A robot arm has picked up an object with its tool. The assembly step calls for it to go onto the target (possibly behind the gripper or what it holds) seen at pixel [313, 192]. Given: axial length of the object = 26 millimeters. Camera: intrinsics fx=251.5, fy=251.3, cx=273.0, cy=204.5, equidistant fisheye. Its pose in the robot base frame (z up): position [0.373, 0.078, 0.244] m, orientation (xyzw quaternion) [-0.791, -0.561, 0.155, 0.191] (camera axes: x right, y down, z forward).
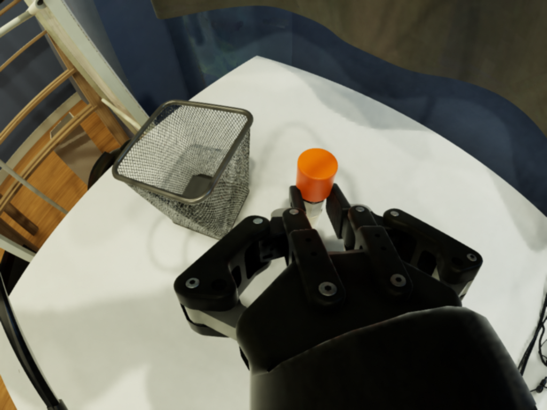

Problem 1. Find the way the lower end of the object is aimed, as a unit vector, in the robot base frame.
[0.02, -0.01, -1.00]
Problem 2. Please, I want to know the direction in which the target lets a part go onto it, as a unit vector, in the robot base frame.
[0.00, 0.00, -1.00]
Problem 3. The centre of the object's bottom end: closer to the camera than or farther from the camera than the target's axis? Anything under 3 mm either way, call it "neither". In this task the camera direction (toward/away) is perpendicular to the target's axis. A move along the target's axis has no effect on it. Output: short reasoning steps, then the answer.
Lower end at (313, 187), target at (313, 192)
Gap along the axis ≈ 3.7 mm
Pushed straight on, it lands at (312, 190)
Its miss has a component of 2.1 px farther from the camera
Scale that way ≈ 1.23 px/mm
Offset = 2.1 / 1.23 = 1.7 mm
=> neither
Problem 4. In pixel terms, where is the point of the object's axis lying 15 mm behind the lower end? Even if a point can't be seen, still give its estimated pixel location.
(315, 173)
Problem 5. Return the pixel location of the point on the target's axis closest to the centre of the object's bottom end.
(313, 189)
